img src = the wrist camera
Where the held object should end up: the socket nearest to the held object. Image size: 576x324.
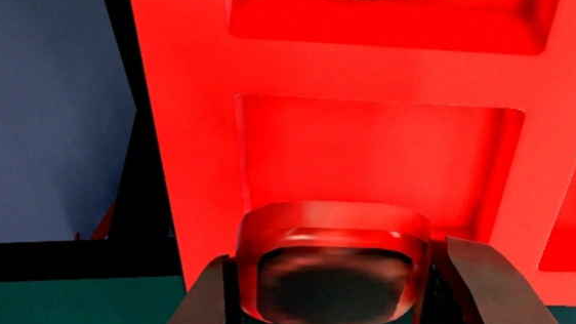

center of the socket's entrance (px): (373, 194)
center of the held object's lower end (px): (331, 243)
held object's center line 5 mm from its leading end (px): (331, 269)
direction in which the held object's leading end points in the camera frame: [-0.03, -0.83, 0.55]
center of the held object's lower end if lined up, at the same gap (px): (375, 262)
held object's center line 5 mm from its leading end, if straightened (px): (331, 267)
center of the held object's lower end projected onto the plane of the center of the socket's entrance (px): (332, 173)

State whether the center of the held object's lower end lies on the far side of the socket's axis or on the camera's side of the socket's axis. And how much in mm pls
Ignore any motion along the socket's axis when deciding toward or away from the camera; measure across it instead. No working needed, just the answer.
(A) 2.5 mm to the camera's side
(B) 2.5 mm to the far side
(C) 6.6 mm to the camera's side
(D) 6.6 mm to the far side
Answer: C

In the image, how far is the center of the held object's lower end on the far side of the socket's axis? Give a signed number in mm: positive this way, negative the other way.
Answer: -6.6

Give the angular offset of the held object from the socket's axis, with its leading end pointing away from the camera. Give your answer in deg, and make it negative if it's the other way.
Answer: -9

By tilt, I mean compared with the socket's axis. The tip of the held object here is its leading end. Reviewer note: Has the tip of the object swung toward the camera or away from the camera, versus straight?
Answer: The tip has swung 9° toward the camera.

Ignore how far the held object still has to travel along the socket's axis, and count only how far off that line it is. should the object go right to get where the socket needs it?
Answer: yes

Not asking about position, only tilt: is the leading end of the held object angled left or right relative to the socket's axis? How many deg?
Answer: 0°
